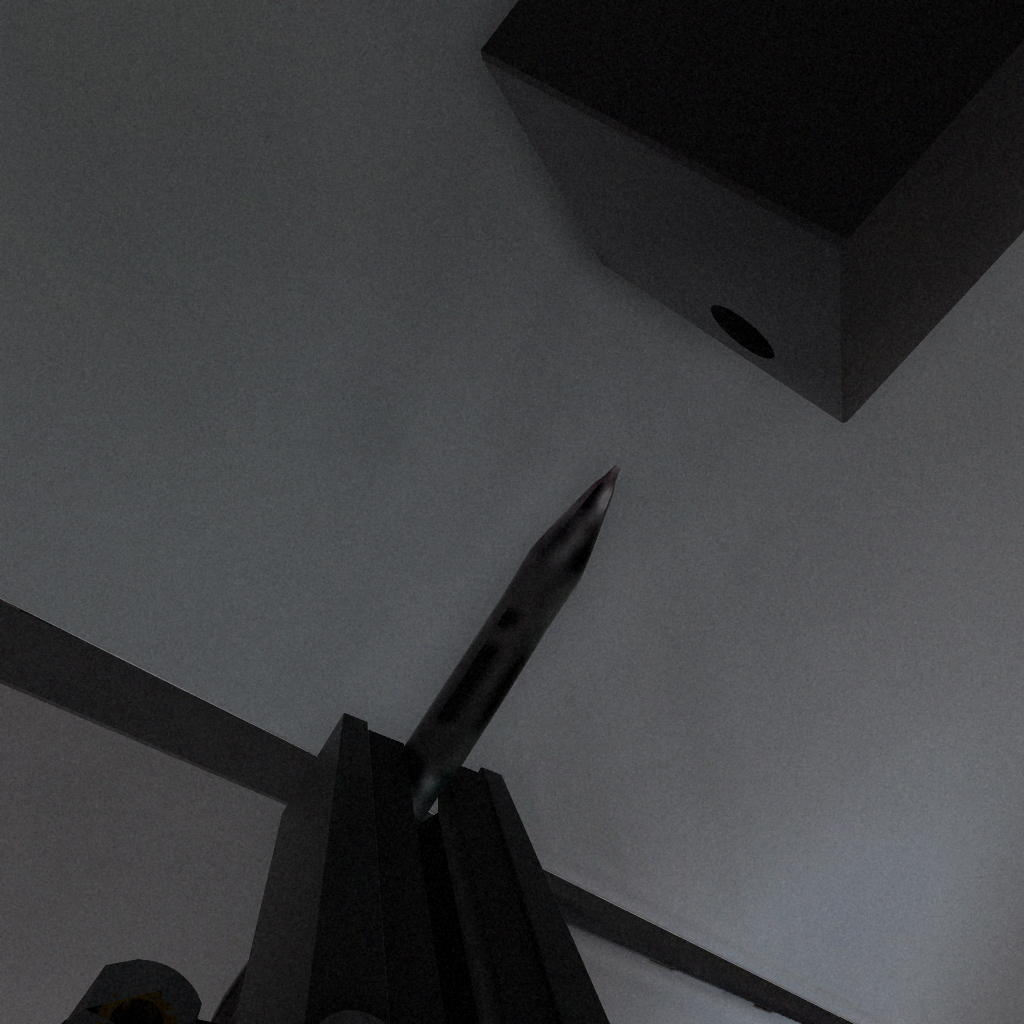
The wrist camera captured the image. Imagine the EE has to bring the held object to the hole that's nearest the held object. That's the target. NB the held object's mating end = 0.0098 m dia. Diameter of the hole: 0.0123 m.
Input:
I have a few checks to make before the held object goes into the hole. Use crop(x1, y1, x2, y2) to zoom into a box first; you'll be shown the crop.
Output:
crop(440, 220, 880, 660)
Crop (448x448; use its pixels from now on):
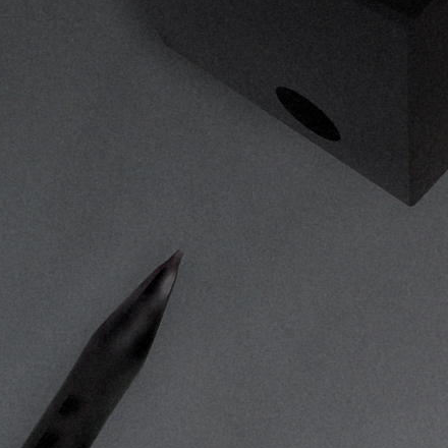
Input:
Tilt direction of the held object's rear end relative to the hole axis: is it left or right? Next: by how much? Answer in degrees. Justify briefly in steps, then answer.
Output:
Leading end at (181, 250)
30 mm back along its center line: (83, 402)
If it were straight, that would be at (61, 386)
The difference has a component of 26.6 px right
At about 5.99 px/mm, that's 26.6 / 5.99 = 4.4 mm
Its rear end leans asin(4.4 / 30) = 8° that way, so its leading end points left
Answer: 8° right
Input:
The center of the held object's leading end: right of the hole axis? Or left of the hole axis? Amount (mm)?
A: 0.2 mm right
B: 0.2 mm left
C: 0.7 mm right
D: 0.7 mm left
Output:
D
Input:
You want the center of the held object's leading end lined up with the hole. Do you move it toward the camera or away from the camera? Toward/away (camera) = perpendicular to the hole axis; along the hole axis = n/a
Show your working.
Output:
Leading end at (181, 250), hole at (307, 114)
Gap along the axis ≈ 28.0 mm
Pushed straight in, it lands at (300, 115)
Its miss has a component of 5.4 px away from the camera
Scale that way ≈ 1.79 px/mm
Offset = 5.4 / 1.79 = 3.0 mm
Answer: toward
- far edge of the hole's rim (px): (300, 122)
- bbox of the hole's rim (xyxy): [275, 86, 340, 141]
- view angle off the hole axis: 75°
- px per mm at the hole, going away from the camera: 1.8
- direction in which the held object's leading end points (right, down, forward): [0.53, -0.84, -0.12]
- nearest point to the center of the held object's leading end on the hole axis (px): (185, 253)
